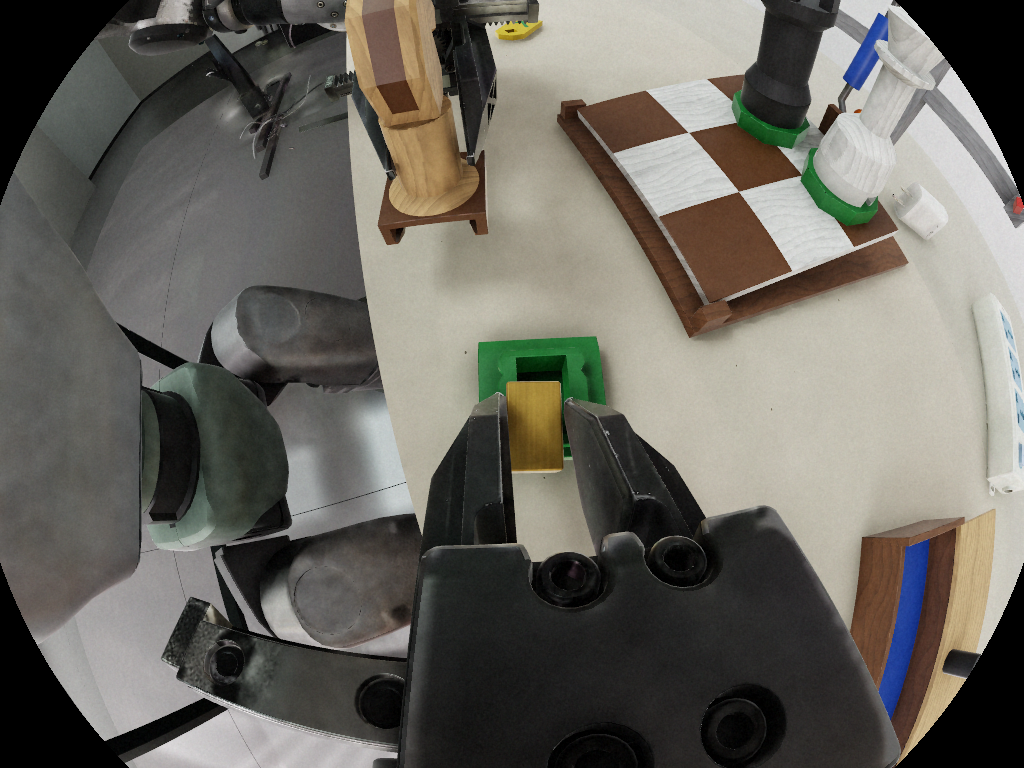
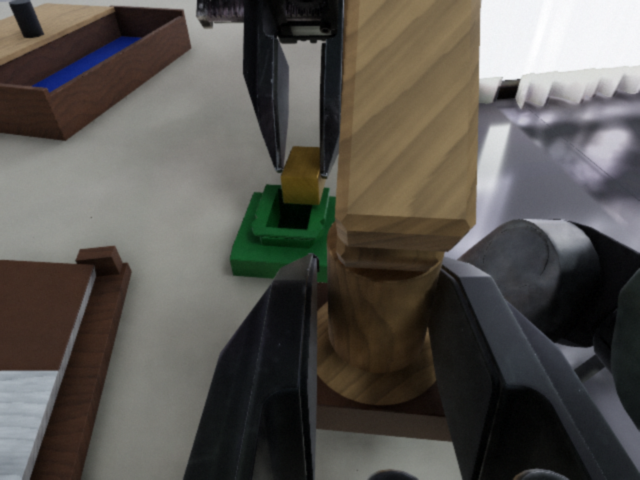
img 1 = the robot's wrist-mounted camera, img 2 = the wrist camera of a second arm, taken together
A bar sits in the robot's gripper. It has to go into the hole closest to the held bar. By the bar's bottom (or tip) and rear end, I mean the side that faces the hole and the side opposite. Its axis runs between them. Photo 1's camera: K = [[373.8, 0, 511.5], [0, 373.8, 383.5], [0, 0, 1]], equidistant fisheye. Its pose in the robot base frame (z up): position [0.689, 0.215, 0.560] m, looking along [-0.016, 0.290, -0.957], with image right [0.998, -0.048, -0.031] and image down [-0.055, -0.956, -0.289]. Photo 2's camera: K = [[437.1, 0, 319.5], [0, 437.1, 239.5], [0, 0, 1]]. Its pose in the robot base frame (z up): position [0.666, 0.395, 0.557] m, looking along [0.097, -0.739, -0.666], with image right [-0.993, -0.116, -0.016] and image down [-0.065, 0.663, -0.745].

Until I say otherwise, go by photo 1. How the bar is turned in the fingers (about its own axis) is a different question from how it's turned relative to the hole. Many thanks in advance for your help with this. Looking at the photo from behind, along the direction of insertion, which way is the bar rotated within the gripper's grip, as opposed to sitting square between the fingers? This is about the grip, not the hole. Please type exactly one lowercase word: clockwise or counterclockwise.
clockwise
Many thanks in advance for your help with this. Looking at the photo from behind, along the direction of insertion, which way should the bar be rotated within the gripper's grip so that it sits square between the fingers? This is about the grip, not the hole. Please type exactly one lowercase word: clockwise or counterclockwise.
counterclockwise
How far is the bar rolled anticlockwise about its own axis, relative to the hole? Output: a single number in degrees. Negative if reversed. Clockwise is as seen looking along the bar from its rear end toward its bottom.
-2
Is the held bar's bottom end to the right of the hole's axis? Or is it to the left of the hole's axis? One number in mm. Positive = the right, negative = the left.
-4
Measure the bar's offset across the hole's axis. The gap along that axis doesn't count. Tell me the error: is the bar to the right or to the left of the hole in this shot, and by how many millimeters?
To the left, 4 millimeters
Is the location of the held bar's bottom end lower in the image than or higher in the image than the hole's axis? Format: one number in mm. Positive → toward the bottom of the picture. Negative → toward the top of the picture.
13
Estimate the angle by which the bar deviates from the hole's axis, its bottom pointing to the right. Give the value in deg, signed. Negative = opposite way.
-2
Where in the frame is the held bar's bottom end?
(532, 432)
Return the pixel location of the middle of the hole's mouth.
(544, 394)
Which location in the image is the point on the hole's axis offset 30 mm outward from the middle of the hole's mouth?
(549, 363)
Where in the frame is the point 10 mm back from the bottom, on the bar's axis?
(533, 427)
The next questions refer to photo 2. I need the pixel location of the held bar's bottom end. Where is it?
(306, 188)
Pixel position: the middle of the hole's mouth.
(291, 208)
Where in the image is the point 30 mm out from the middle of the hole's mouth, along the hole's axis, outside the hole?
(287, 146)
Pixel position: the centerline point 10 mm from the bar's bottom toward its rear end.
(305, 169)
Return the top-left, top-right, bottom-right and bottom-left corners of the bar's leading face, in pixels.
(294, 172), (327, 173), (319, 206), (282, 204)
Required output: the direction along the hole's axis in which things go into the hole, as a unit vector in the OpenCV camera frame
[0.02, 0.75, 0.67]
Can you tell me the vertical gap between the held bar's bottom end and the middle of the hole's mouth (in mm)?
2
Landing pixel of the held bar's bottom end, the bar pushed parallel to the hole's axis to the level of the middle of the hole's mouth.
(306, 191)
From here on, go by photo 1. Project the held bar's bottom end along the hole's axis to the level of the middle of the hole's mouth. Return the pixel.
(532, 433)
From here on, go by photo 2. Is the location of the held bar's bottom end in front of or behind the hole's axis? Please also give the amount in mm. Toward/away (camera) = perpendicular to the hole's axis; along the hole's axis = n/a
12 mm behind
